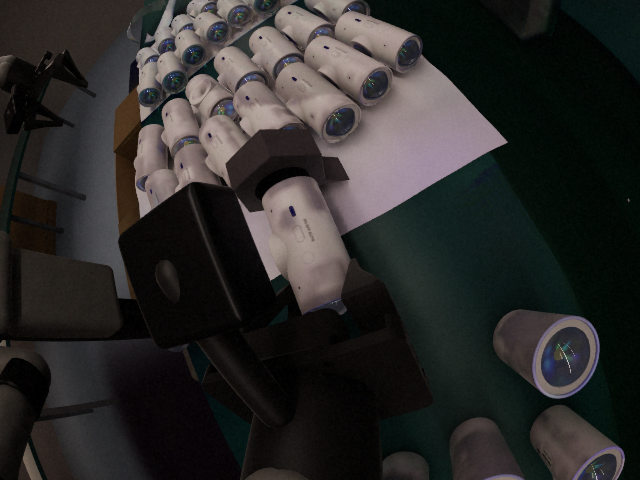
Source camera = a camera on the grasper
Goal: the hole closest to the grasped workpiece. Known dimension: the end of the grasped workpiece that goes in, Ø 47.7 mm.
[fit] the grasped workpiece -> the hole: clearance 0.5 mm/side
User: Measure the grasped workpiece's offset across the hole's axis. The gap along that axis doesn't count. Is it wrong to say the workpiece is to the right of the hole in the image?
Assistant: No

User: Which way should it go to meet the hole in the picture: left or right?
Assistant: Left

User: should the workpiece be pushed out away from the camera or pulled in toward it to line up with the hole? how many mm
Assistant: pushed out away from the camera, 3 mm

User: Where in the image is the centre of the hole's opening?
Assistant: [282, 185]

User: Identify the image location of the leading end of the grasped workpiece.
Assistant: [289, 193]

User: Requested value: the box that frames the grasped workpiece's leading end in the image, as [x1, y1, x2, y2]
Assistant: [261, 175, 316, 208]

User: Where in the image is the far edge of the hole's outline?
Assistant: [288, 198]

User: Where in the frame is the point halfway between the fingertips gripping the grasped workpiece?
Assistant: [324, 277]

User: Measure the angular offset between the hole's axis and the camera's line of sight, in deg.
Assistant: 59°

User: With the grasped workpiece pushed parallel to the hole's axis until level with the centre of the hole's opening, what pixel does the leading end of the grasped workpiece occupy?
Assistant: [285, 182]

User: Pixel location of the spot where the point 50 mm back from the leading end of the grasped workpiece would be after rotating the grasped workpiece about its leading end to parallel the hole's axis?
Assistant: [311, 246]
